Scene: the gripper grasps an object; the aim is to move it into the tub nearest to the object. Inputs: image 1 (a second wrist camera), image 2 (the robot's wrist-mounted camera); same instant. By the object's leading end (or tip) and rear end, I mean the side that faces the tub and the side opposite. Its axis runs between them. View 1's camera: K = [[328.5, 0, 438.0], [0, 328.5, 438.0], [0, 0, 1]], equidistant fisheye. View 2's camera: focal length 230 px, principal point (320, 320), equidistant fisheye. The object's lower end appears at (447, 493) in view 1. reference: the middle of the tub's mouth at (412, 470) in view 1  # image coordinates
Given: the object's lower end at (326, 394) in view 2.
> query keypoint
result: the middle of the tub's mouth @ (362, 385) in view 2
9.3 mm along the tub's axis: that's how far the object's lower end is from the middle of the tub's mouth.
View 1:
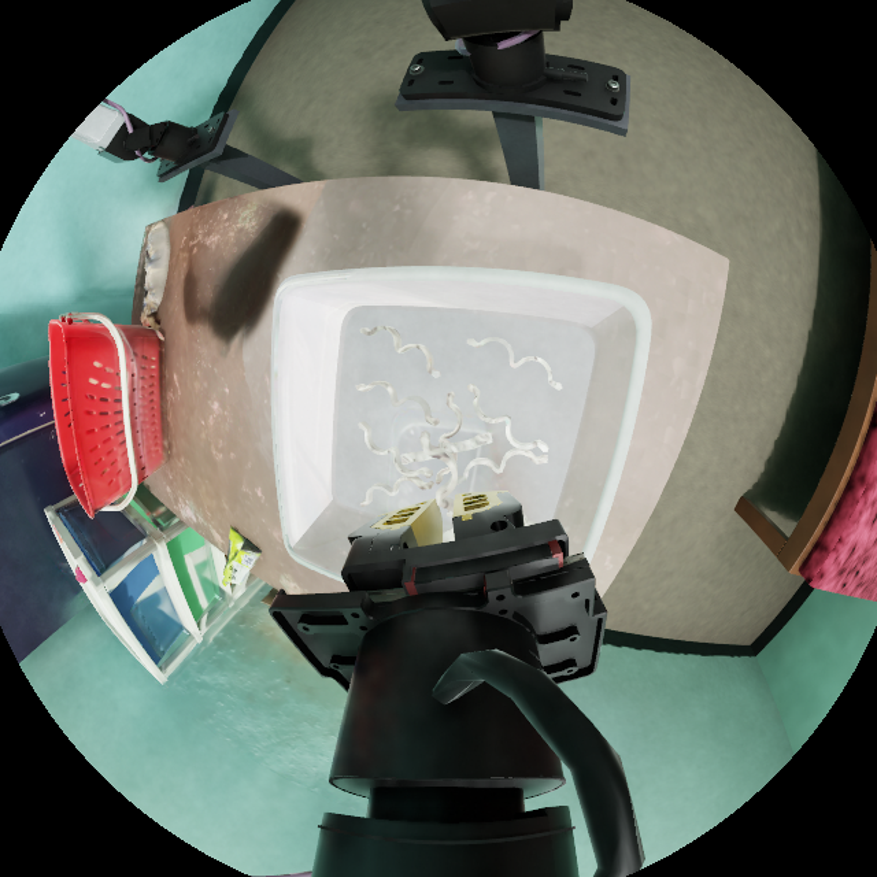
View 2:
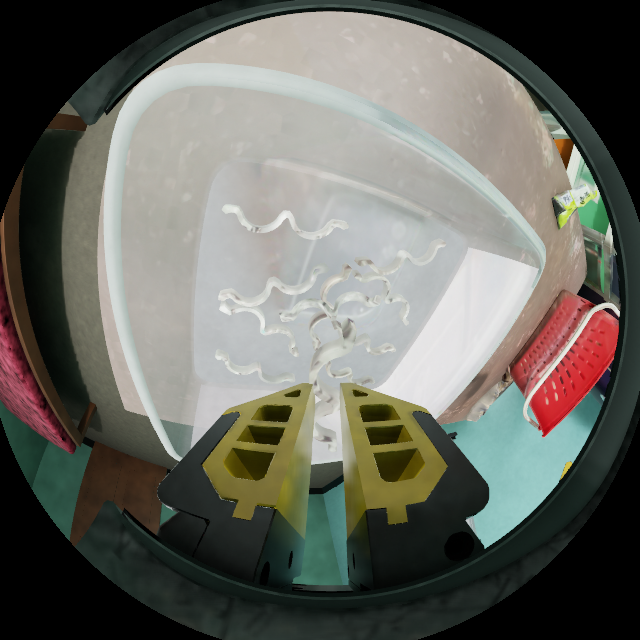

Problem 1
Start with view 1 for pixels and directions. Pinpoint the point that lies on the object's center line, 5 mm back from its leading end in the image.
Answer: (446, 497)
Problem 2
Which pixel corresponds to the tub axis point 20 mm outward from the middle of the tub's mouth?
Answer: (399, 483)
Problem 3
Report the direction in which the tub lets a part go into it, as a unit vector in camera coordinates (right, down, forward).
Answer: [0.30, -0.26, 0.92]
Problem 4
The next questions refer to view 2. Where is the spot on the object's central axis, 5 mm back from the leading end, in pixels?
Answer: (326, 402)
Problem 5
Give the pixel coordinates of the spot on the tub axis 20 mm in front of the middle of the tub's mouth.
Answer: (375, 415)
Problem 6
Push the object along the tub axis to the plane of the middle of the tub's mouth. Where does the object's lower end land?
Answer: (321, 378)
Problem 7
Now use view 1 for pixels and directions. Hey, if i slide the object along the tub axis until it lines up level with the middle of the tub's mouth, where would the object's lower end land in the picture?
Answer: (451, 486)
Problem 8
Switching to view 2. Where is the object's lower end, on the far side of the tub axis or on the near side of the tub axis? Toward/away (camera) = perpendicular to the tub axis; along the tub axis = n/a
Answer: Near side
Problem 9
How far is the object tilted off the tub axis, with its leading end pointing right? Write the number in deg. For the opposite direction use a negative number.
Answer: 10
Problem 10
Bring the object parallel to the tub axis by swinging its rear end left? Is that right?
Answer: No
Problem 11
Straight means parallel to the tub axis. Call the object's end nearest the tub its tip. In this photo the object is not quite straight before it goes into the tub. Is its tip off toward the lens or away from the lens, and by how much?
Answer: Away from the lens, 13°
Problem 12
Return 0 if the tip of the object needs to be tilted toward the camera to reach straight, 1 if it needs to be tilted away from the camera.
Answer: 0
